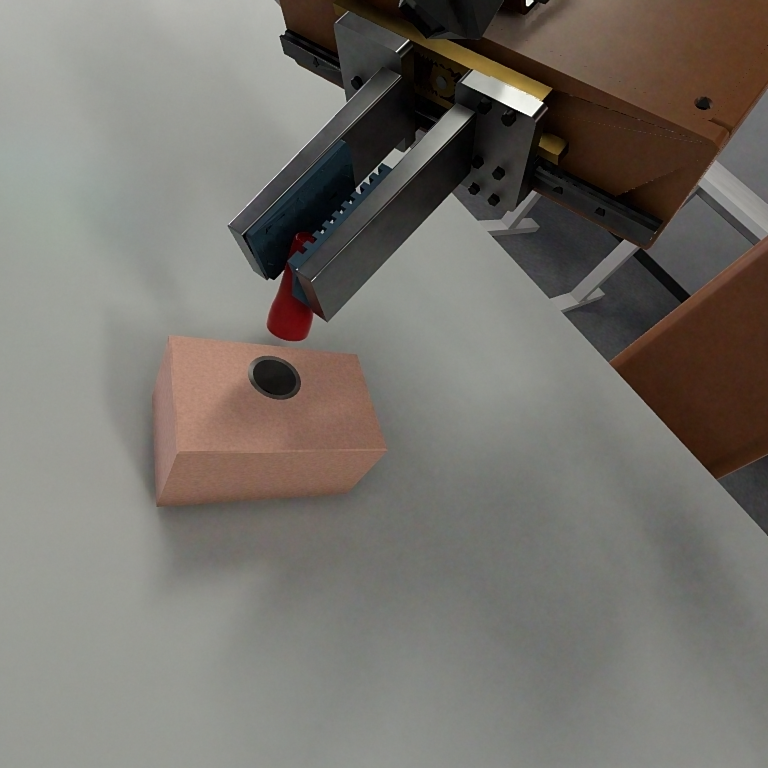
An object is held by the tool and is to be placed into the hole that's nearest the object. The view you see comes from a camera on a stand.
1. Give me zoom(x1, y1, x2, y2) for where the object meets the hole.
zoom(180, 200, 450, 470)
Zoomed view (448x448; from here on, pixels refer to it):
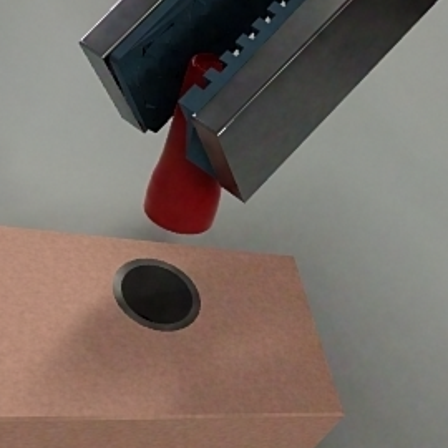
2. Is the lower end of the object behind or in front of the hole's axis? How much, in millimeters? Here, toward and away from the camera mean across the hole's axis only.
behind, 4.9 mm
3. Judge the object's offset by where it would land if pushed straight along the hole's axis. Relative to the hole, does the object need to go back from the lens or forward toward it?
Forward toward the lens, 4.9 mm.
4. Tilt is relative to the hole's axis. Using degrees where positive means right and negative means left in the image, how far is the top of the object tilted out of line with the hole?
-9.8°
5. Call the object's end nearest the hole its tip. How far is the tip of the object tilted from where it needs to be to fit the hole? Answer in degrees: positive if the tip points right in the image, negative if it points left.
+9.8°
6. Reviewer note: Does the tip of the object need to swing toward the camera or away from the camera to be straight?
The tip needs to swing 8.1° away from the camera.
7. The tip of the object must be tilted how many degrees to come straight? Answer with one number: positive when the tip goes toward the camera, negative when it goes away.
-8.1°
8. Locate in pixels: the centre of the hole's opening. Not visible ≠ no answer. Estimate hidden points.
x=157, y=293
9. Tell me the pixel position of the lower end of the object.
x=178, y=213
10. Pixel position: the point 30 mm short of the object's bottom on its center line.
x=215, y=78
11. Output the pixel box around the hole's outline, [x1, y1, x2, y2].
[121, 264, 192, 324]
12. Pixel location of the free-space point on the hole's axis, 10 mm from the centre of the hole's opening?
x=173, y=264
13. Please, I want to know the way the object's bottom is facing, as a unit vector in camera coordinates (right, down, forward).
[-0.33, 0.74, 0.58]
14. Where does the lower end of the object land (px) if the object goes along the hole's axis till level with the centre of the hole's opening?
x=149, y=270
